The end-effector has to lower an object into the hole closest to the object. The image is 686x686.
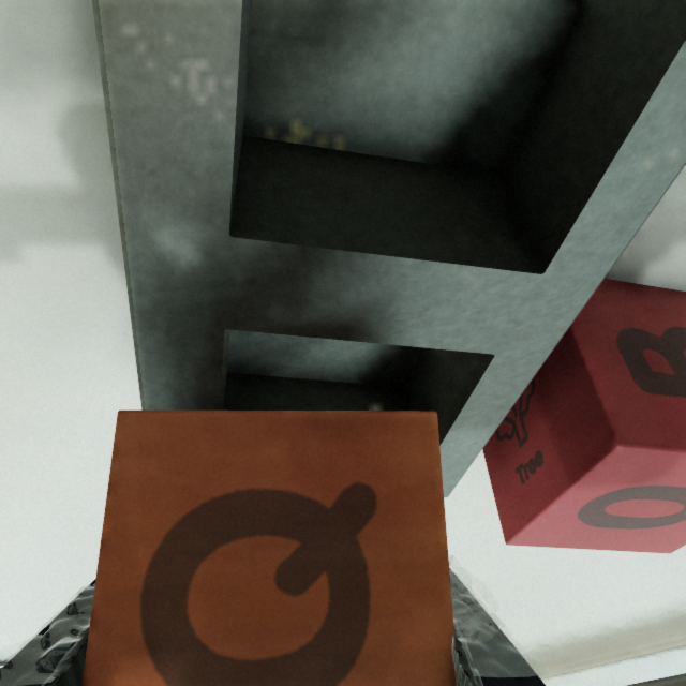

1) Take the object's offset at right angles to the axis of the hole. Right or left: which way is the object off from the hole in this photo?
It's off to the left.
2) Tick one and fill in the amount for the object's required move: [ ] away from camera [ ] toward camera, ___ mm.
Away from camera, 8 mm
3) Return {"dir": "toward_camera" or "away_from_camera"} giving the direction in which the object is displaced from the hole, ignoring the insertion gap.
{"dir": "toward_camera"}
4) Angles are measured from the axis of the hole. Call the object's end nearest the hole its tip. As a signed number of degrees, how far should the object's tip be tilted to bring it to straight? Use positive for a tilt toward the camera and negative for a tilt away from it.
-19°
